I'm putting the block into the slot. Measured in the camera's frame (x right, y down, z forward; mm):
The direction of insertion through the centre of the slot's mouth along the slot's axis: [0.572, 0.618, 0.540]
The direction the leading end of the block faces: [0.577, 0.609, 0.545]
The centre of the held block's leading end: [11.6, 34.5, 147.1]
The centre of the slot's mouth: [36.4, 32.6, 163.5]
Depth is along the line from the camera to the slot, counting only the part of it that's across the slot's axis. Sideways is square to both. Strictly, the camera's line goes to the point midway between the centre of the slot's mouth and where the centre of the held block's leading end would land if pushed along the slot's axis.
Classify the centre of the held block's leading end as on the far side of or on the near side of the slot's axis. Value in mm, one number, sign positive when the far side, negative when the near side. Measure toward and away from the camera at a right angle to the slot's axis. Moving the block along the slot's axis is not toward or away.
-4.6
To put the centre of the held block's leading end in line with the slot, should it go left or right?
Right
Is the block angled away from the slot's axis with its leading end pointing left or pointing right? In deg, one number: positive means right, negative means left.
1
